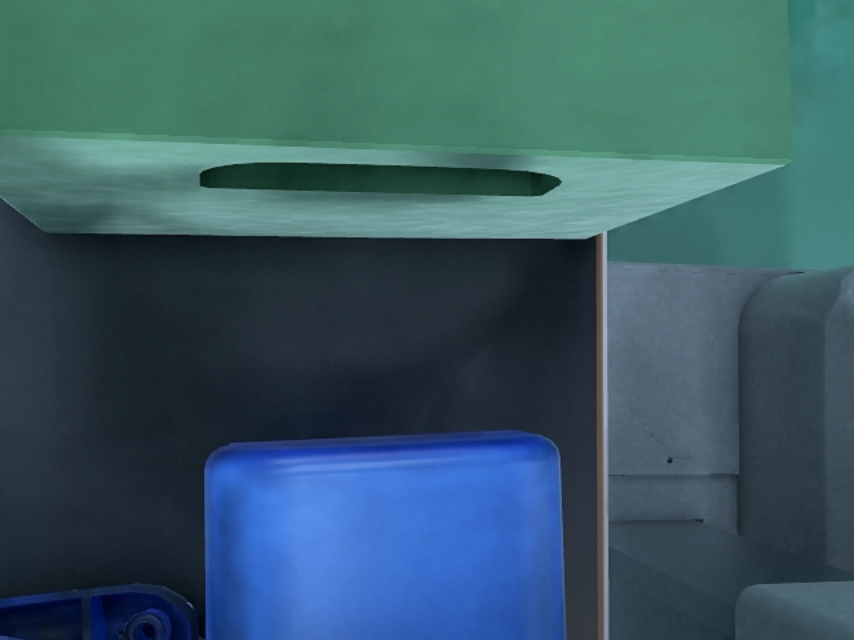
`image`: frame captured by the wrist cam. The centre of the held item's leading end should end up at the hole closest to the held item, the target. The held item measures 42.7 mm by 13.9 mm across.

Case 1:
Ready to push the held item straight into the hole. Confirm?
No. Roll the held item 4° counterclockwise, as seen from its tail end. Then slide it straight in.
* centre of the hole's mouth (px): [388, 179]
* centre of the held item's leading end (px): [392, 439]
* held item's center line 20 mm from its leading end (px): [396, 611]
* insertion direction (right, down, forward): [-0.02, -1.00, 0.05]
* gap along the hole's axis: 31 mm
